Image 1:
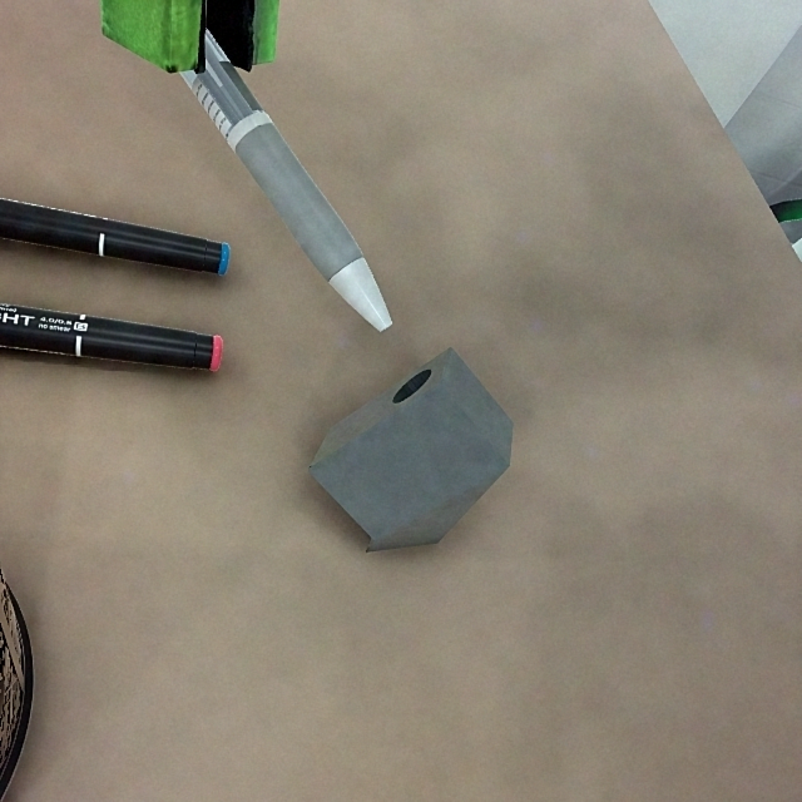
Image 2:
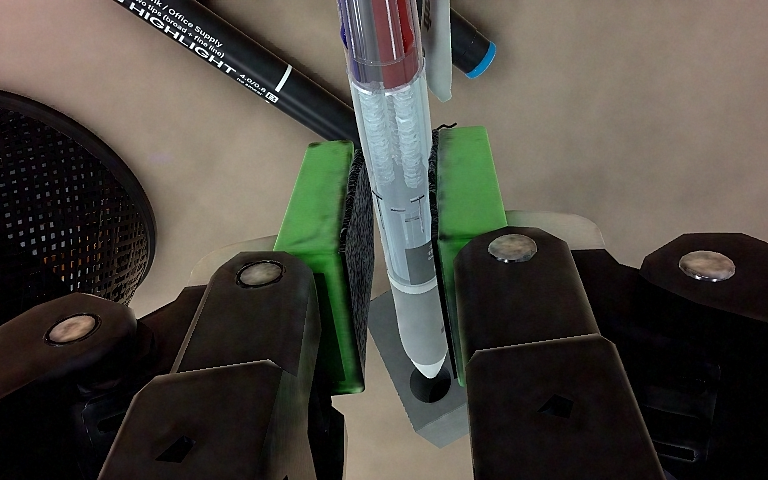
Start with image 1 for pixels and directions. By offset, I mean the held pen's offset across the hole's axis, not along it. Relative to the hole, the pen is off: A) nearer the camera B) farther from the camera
B
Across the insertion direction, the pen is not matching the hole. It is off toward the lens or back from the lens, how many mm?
Back from the lens, 1.5 mm.
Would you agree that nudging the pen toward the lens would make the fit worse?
No
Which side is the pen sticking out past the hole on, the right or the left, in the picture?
right
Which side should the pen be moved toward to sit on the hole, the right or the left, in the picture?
left
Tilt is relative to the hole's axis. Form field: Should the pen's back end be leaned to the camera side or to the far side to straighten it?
The back end should be leaned 14° to the camera side.
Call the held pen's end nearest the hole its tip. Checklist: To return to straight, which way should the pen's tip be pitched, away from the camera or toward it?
The tip should be pitched 14° away from the camera.
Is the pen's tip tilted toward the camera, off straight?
Yes.
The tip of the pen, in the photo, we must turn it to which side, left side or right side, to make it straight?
right
